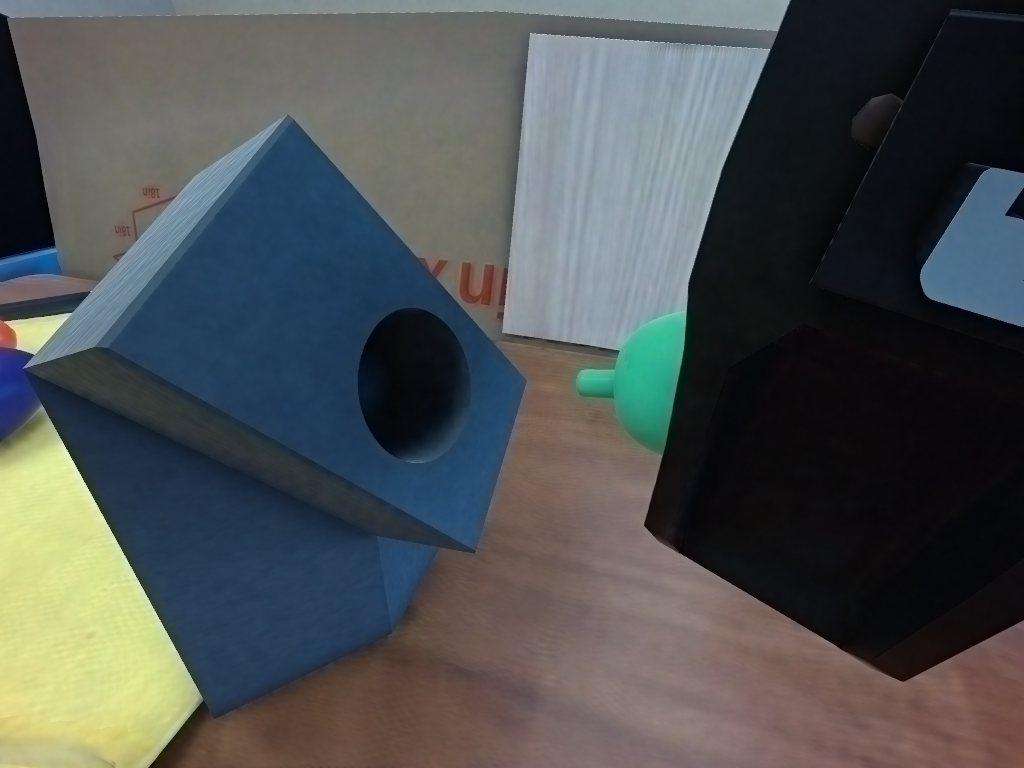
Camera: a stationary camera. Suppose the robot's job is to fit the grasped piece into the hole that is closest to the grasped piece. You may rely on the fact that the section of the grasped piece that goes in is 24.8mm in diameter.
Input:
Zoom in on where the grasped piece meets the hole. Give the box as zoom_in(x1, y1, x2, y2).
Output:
zoom_in(320, 130, 780, 590)
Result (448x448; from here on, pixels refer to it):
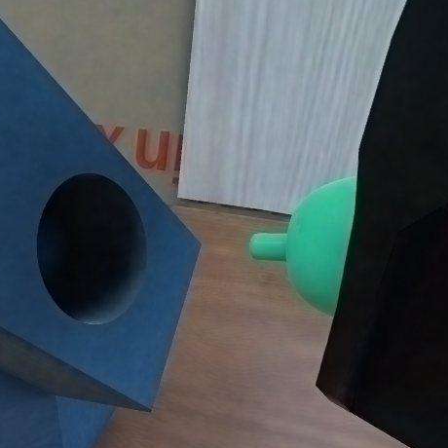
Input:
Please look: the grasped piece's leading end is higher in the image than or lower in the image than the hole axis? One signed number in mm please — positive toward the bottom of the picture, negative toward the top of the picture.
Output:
+1.6
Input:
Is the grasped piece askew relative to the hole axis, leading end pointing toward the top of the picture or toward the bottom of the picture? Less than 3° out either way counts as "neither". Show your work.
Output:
Leading end at (252, 246)
10 mm back along its center line: (314, 248)
If it were straight, that would be at (312, 242)
The difference has a component of 6.2 px toward the bottom of the picture
At about 6.62 px/mm, that's 6.2 / 6.62 = 0.9 mm
Its back end leans asin(0.9 / 10) = 5° that way, so its leading end points toward the top of the picture
Answer: up
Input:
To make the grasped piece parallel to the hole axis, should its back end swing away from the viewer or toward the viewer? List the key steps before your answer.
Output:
Leading end at (252, 246)
10 mm back along its center line: (314, 248)
If it were straight, that would be at (312, 242)
The difference has a component of 2.5 px away from the viewer
At about 2.31 px/mm, that's 2.5 / 2.31 = 1.1 mm
Its back end leans asin(1.1 / 10) = 6° that way, so its leading end points toward the viewer
Answer: toward
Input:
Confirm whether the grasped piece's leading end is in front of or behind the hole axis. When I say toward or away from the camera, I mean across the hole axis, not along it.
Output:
behind
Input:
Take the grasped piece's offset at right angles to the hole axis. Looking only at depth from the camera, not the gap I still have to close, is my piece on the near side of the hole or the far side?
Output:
It's on the far side.
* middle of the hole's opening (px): (98, 248)
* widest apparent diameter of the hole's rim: 152 px
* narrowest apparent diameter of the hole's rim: 109 px
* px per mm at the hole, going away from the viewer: 4.0
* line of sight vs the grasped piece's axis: 70°
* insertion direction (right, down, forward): [-0.82, 0.06, 0.57]
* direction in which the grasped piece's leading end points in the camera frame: [-0.88, -0.03, 0.47]
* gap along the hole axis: 27.3 mm
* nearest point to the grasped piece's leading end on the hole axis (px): (229, 237)
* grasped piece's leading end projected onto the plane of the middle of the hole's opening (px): (126, 254)
